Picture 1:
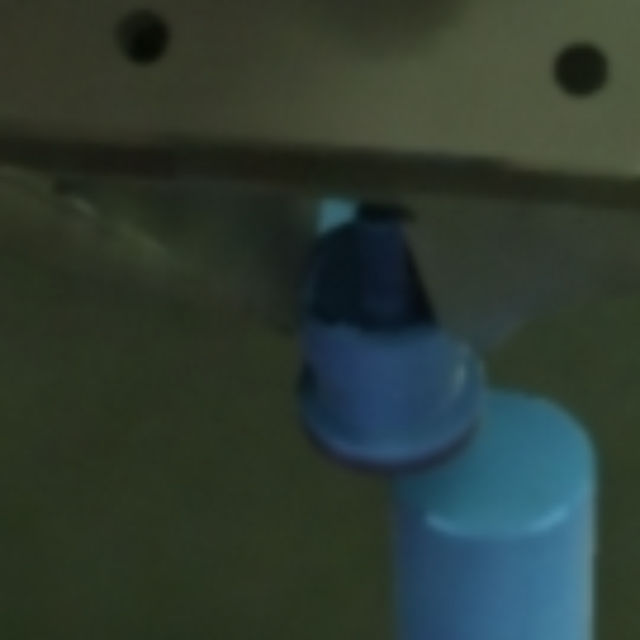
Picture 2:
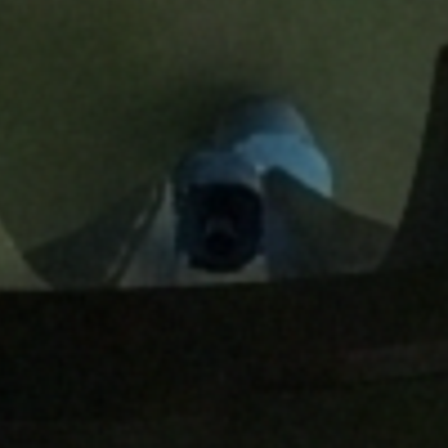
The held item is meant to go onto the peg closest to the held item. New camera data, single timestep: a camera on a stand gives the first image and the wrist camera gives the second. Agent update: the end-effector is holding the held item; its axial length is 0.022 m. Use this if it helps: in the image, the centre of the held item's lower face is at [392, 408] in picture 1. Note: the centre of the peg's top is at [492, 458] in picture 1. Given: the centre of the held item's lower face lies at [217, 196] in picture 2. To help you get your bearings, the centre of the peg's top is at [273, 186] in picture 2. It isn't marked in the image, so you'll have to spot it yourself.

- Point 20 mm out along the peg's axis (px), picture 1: [490, 269]
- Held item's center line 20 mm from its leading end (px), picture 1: [380, 229]
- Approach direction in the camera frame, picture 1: [-0.03, 0.69, 0.72]
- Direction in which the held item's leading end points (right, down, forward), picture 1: [-0.03, 0.63, 0.78]
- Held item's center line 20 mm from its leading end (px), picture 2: [219, 239]
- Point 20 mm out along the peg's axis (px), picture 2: [281, 214]
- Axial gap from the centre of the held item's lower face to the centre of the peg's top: 4.7 mm
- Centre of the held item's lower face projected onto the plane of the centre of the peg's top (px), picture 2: [217, 190]
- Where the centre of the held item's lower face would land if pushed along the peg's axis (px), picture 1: [393, 450]

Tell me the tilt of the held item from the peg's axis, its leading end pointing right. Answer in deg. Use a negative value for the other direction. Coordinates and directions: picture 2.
0

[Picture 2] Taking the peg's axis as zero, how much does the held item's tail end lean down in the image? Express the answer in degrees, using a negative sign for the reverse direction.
+5

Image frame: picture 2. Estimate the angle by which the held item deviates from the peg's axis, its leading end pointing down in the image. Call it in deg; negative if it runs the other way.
-5

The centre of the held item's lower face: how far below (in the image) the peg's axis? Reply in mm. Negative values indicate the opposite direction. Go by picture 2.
+0.5

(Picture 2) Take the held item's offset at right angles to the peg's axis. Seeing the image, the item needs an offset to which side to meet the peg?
The right

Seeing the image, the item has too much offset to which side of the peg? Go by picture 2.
The left

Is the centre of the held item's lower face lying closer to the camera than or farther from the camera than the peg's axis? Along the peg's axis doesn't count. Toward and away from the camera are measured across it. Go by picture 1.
Farther

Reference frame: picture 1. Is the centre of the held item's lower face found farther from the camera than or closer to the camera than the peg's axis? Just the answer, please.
Farther

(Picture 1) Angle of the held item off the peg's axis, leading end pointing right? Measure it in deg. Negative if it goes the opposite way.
+1
